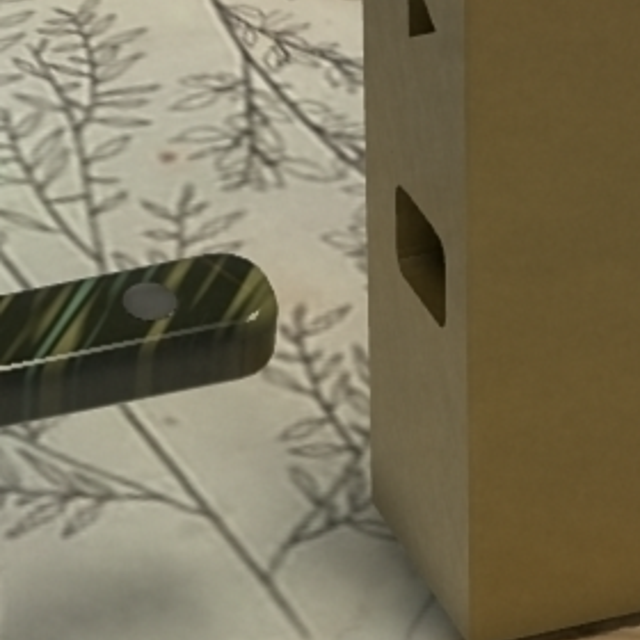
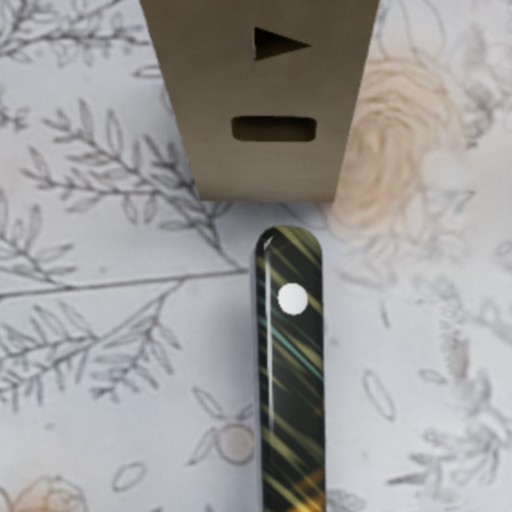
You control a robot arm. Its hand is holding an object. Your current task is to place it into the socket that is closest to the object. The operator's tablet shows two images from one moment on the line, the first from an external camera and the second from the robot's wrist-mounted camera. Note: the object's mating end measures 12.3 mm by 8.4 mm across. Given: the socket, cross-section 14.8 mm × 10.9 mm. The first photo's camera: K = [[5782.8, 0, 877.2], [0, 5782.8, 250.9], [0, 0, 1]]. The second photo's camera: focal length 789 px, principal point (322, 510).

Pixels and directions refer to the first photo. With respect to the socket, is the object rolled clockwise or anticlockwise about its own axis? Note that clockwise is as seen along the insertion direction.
Clockwise
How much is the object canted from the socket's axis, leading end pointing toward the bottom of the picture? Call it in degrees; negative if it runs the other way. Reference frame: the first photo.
-0.3
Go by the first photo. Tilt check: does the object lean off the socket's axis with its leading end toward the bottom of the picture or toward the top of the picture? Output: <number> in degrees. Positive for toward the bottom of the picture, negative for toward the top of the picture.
-0.3
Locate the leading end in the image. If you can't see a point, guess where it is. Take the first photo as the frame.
(270, 307)
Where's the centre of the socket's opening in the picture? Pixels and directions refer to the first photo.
(420, 255)
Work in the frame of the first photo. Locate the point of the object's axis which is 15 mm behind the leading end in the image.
(128, 335)
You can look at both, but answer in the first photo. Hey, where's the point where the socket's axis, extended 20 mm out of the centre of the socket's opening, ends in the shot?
(234, 291)
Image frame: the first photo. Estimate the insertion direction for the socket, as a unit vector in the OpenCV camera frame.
[0.91, -0.18, 0.37]
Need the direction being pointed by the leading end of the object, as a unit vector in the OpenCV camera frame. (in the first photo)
[0.91, -0.19, 0.38]
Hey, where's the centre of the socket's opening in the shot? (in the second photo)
(274, 129)
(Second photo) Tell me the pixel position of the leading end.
(284, 229)
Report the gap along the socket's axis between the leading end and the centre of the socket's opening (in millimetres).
16.8
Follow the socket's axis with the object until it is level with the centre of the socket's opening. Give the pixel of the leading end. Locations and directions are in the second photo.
(283, 133)
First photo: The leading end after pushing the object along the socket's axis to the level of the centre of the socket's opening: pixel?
(426, 276)
